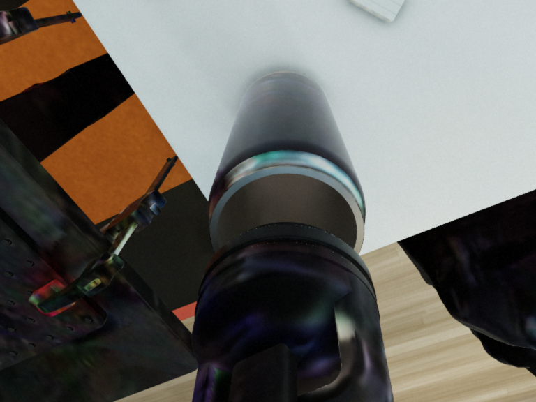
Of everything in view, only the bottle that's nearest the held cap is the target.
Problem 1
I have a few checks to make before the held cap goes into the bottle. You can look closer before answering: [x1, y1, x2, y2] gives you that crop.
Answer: [120, 50, 450, 380]
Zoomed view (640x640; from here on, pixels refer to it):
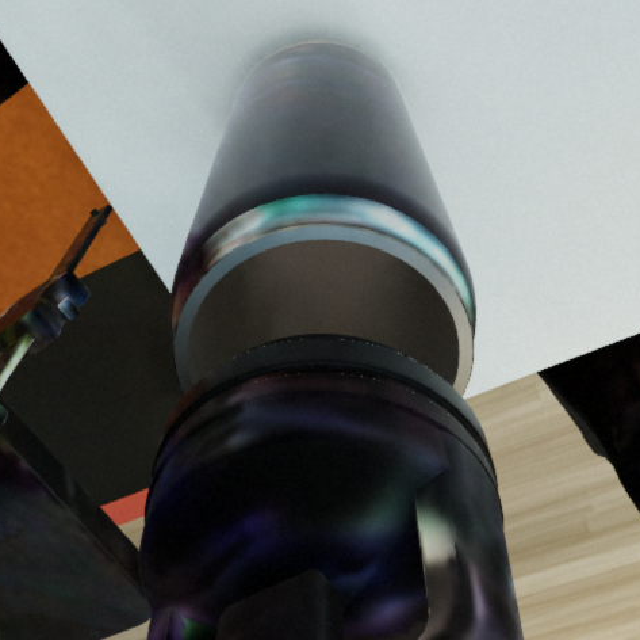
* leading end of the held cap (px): [322, 457]
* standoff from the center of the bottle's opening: 21.5 mm

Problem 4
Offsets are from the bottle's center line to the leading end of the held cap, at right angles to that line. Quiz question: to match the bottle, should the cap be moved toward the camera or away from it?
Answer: Toward it

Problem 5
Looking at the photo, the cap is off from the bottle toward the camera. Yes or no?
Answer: No
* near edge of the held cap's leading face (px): [320, 333]
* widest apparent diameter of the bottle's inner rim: 272 px
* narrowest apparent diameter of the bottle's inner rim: 226 px
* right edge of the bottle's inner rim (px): [460, 360]
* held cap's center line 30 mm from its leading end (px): [321, 552]
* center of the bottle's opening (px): [322, 362]
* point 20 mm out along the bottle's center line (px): [323, 410]

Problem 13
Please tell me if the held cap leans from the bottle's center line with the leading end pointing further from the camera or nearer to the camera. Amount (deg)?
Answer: further, 1°
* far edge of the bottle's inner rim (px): [324, 466]
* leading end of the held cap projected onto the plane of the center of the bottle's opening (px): [321, 402]
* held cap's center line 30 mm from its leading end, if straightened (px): [324, 555]
